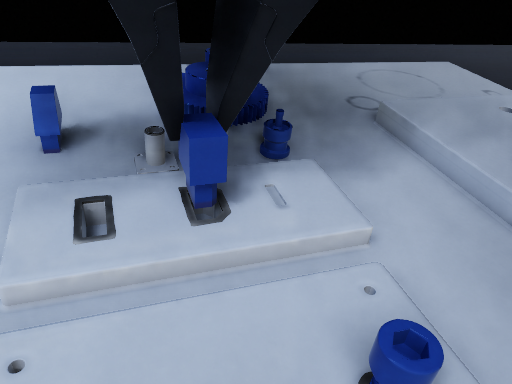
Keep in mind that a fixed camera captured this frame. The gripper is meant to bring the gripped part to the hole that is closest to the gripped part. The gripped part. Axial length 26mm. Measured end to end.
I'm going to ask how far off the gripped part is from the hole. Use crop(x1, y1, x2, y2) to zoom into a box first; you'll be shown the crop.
crop(130, 90, 300, 260)
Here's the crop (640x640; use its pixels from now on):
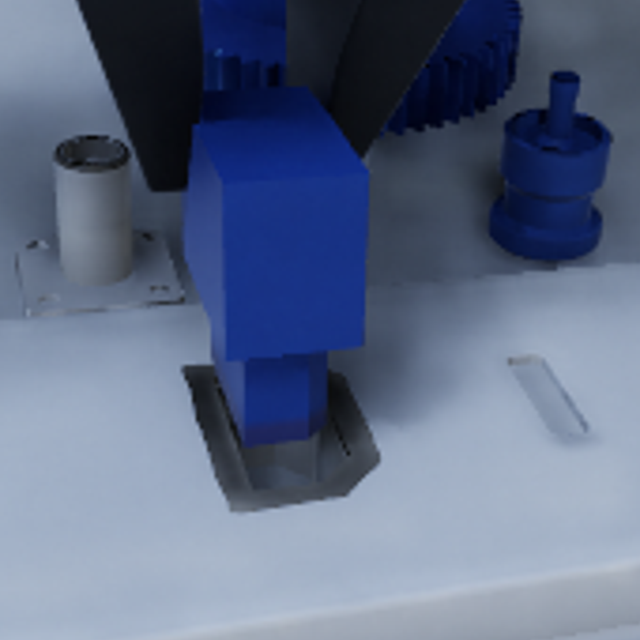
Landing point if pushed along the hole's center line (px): [268, 416]

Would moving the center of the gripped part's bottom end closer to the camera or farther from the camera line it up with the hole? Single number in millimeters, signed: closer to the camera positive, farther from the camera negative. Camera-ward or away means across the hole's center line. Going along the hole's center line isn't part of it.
1.4

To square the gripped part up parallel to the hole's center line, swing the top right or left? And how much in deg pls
1.2° right
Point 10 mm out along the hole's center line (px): [286, 336]
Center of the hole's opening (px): [283, 425]
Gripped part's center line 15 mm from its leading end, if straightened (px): [271, 256]
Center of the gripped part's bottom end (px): [268, 395]
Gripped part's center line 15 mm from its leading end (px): [268, 251]

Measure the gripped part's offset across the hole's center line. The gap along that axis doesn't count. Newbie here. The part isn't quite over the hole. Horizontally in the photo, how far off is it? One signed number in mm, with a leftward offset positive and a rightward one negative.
+1.5 mm

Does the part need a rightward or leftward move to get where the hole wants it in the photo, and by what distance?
Rightward, 1.5 mm
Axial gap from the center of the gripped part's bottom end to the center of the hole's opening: 2.4 mm

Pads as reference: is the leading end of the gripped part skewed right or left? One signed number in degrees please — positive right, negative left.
-0.1
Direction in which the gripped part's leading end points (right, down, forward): [-0.06, 0.86, 0.50]
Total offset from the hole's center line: 2.0 mm
